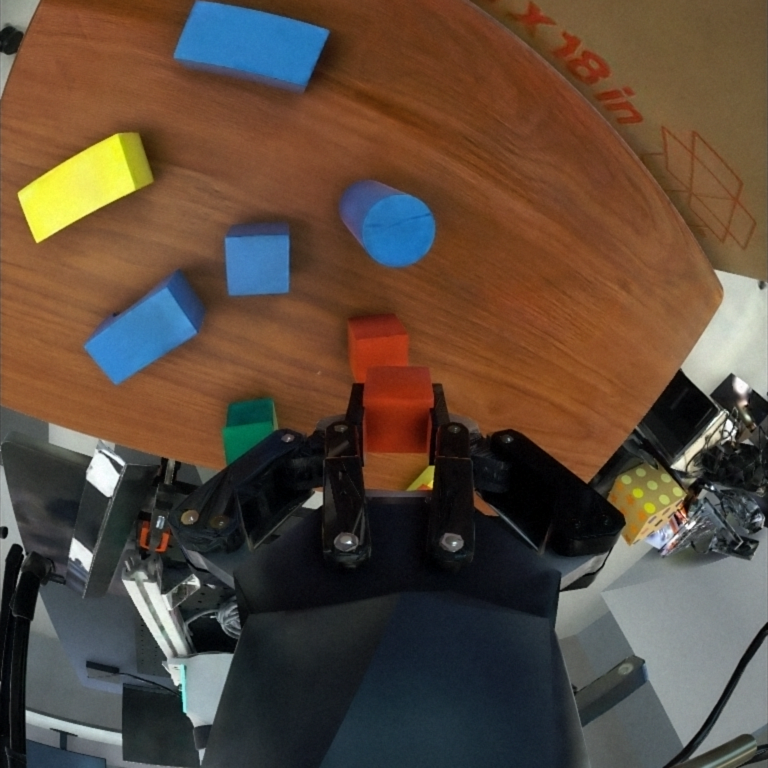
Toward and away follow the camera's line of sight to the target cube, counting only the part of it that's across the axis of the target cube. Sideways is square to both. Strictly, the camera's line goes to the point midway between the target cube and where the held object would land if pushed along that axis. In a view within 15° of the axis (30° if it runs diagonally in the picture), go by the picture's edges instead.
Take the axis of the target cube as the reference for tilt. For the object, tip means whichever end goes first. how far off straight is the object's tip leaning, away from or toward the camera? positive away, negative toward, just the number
+11°
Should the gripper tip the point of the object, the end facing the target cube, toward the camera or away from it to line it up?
Toward the camera
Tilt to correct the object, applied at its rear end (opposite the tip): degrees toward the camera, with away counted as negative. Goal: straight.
-11°
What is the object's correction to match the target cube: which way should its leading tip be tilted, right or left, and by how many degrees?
Left, 12 degrees
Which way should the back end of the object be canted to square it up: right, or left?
It should be canted right.
